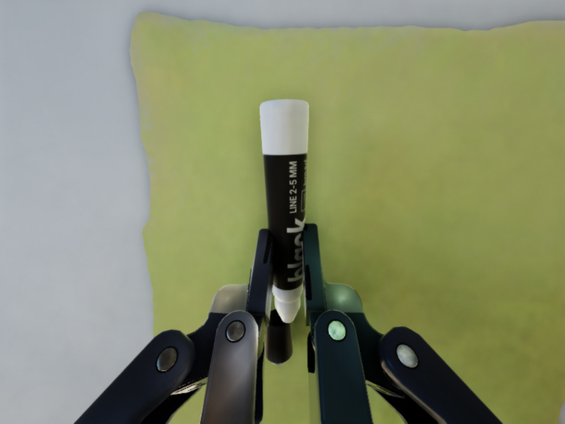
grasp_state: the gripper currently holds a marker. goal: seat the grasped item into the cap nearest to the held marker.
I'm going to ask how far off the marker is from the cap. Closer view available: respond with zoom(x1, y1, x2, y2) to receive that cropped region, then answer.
zoom(210, 240, 350, 380)
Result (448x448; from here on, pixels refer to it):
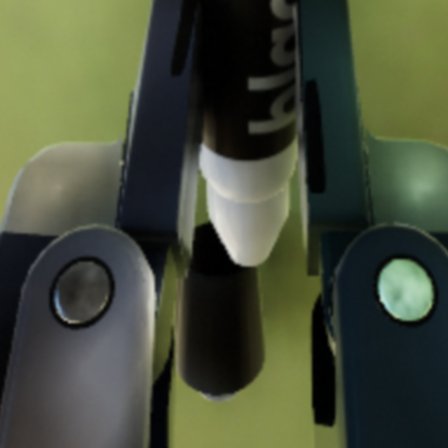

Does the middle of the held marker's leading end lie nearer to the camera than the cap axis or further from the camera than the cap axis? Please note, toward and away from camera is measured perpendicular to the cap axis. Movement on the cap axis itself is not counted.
nearer

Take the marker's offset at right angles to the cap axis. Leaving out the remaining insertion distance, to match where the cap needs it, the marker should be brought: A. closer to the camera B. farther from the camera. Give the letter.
B

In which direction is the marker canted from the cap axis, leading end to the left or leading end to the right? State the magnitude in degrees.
right, 1°

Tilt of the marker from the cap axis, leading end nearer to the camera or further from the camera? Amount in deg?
further, 11°

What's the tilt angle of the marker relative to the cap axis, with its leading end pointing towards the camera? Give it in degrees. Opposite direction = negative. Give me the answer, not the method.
-11

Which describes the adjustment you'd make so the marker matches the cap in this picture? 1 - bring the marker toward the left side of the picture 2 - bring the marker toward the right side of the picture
1
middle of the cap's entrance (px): (217, 248)
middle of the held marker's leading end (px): (249, 246)
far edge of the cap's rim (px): (218, 222)
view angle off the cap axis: 50°
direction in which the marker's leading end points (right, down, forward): [0.02, 0.93, 0.36]
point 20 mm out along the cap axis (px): (216, 155)
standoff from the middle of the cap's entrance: 5 mm
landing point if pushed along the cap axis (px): (249, 271)
